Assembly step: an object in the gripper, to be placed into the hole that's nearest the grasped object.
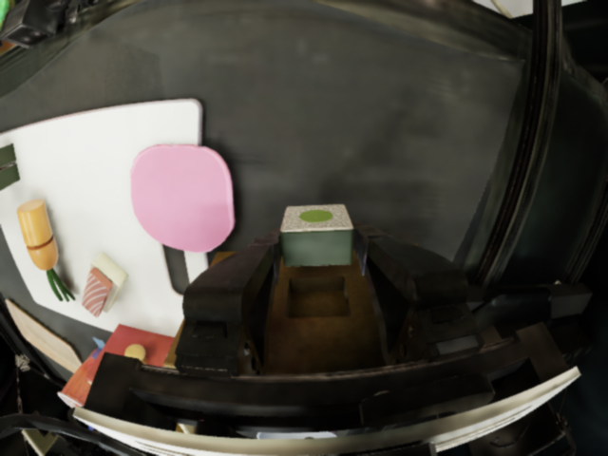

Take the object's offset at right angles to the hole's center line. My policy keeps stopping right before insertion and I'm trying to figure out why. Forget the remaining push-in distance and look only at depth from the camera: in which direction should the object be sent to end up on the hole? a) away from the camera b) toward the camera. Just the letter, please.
b
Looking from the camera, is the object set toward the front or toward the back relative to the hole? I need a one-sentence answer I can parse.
It is set toward the back.
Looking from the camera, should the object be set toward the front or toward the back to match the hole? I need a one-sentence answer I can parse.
It should be set toward the front.
